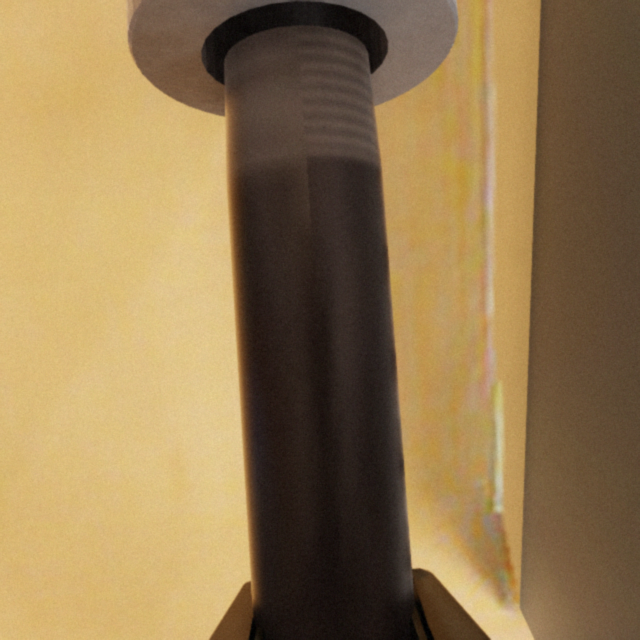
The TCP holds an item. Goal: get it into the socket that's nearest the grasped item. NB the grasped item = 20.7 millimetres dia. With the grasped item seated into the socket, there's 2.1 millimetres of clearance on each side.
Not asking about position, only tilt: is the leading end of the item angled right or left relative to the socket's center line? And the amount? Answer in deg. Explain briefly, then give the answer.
Leading end at [296, 63]
50 mm back along its center line: [321, 435]
If it were straight, that would be at [323, 437]
The difference has a component of 0.9 px left
At about 7.73 px/mm, that's 0.9 / 7.73 = 0.1 mm
Its tail end leans asin(0.1 / 50) = 0° that way
Answer: 0°

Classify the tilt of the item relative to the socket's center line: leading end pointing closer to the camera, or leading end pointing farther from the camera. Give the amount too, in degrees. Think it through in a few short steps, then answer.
Leading end at [296, 63]
50 mm back along its center line: [321, 435]
If it were straight, that would be at [323, 437]
The difference has a component of 1.5 px farther from the camera
At about 0.75 px/mm, that's 1.5 / 0.75 = 2.0 mm
Its tail end leans asin(2.0 / 50) = 2° that way, so its leading end points closer to the camera
Answer: closer, 2°

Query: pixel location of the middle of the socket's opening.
[295, 57]

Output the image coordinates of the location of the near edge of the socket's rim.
[291, 1]

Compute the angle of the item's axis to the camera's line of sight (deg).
65°

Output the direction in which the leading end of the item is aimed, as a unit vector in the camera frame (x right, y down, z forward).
[-0.07, -1.00, 0.05]

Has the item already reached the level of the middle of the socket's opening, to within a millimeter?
yes

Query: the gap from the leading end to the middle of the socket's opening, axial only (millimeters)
0.8 mm

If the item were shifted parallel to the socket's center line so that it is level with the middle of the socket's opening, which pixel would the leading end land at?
[296, 57]

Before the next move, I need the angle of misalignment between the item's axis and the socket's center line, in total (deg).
2°
